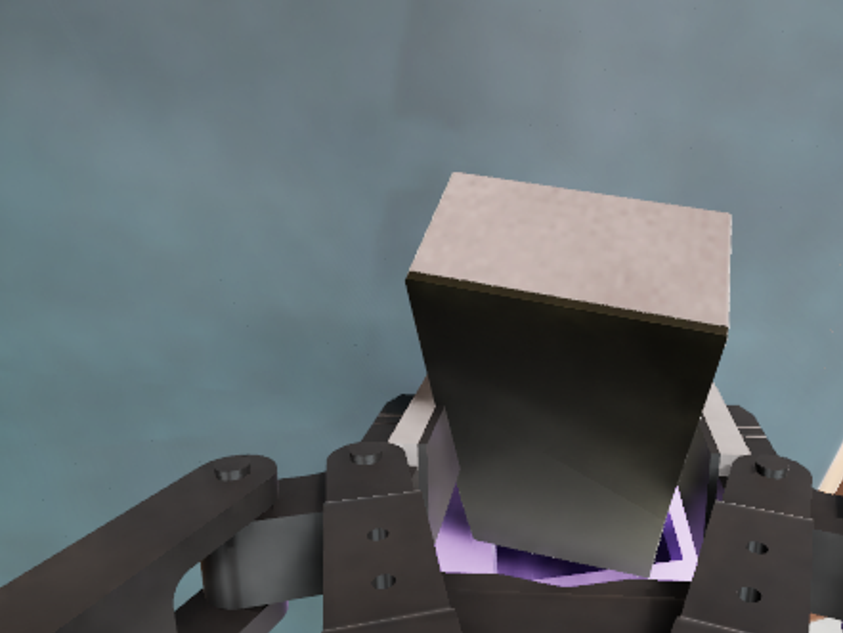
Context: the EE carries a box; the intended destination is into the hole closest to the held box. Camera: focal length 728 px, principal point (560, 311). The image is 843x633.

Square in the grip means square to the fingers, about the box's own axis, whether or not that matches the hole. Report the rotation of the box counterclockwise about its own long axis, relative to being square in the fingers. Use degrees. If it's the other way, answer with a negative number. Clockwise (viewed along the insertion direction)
-10
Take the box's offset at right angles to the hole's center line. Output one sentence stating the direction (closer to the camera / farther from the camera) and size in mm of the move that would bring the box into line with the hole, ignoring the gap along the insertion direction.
Move it 1.7 mm closer to the camera.
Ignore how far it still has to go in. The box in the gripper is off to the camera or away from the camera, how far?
Away from the camera, 1.7 mm.
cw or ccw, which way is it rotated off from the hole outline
cw
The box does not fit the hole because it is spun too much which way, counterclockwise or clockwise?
clockwise
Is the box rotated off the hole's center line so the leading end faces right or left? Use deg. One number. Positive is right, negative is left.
-1
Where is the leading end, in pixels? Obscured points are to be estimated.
(569, 514)
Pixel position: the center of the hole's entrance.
(582, 522)
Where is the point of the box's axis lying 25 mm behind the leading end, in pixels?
(571, 476)
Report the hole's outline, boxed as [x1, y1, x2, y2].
[487, 465, 683, 585]
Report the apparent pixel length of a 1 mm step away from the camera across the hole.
3.6
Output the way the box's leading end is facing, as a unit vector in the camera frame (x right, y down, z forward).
[0.00, 0.60, 0.80]
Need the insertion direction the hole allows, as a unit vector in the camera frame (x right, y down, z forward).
[0.02, 0.60, 0.80]
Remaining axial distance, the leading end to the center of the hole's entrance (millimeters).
1.4 mm
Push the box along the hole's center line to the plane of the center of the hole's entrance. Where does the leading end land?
(569, 516)
